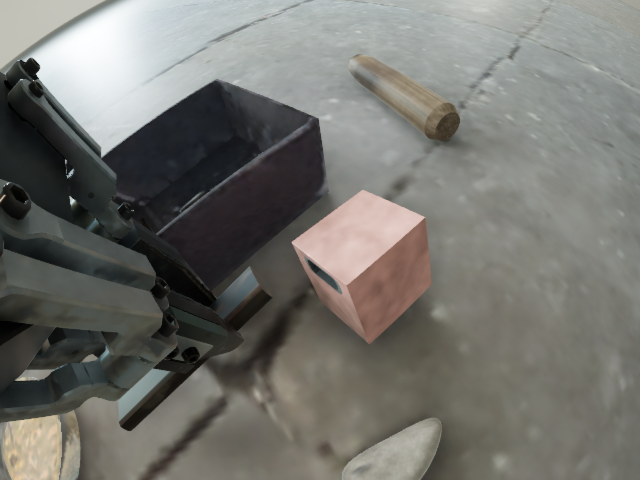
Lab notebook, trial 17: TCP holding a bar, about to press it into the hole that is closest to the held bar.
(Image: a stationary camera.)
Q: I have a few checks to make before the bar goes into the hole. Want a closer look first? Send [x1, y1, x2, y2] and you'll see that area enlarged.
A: [160, 150, 380, 370]
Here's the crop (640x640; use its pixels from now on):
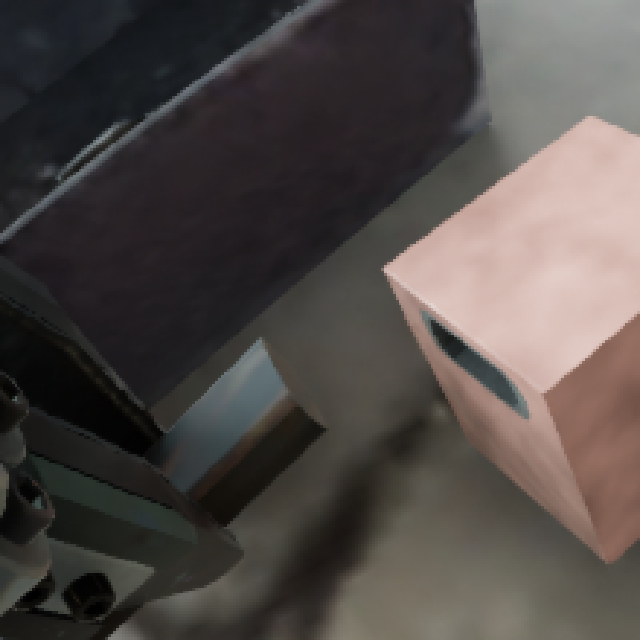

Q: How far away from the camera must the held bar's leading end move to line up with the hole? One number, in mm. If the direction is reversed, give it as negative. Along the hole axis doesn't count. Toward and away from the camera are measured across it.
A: -1.2

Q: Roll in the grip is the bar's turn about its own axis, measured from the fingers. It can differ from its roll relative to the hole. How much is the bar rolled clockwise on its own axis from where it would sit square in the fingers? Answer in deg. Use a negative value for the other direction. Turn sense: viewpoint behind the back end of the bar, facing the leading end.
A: -24.8

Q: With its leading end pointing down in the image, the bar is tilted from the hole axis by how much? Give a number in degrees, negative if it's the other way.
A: -5.9

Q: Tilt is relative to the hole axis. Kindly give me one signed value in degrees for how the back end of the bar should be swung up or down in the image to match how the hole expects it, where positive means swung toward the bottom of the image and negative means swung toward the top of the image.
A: -5.9°

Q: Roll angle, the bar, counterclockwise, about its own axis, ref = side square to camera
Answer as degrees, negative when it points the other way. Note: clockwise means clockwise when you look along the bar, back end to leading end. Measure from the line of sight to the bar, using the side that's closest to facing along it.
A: -34.5

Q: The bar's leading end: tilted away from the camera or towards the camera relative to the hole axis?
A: Towards

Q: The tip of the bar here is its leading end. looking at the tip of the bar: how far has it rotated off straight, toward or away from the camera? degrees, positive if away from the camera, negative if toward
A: -14.4°

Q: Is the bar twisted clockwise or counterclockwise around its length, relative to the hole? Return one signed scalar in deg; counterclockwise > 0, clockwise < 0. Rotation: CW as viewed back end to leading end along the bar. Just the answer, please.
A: 6.1

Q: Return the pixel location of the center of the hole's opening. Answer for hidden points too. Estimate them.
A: (473, 363)

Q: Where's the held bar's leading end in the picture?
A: (293, 381)

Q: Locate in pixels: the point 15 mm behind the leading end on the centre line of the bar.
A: (219, 453)

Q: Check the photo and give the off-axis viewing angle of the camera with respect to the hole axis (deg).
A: 76.1

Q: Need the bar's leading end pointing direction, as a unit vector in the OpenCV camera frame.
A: [0.72, -0.69, 0.06]

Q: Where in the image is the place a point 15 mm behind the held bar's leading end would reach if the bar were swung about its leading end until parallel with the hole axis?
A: (208, 446)

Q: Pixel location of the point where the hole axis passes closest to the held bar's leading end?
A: (353, 457)

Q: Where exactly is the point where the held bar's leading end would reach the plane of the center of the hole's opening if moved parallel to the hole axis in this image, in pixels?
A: (413, 290)
